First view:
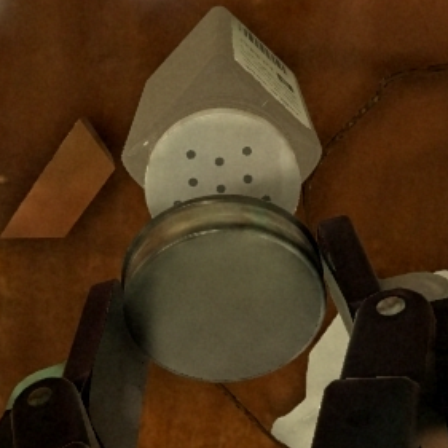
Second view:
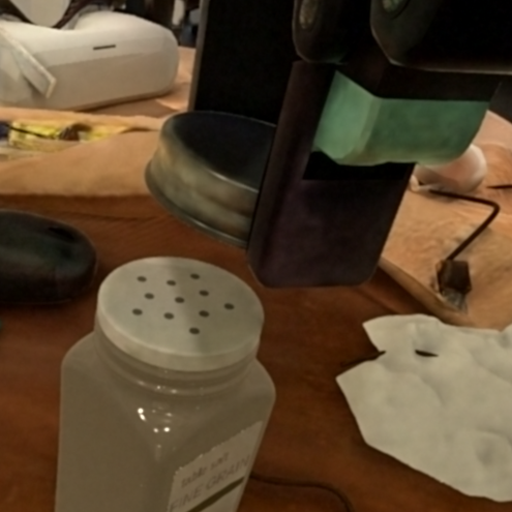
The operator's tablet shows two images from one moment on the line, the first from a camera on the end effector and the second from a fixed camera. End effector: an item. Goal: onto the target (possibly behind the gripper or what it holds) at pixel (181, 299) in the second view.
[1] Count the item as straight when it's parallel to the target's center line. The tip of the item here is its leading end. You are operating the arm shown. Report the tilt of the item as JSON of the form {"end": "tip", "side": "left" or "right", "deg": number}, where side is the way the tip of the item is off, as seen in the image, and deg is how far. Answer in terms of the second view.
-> {"end": "tip", "side": "left", "deg": 8.9}
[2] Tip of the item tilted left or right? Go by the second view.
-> Left
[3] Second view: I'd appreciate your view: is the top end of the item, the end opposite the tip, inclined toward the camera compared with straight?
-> No
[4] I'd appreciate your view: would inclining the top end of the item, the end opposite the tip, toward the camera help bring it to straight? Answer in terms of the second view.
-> Yes
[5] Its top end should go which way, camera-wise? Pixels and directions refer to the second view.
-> Toward the camera.
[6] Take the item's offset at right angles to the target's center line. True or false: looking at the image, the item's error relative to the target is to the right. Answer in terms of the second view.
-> True
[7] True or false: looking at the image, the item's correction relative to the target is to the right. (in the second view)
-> False
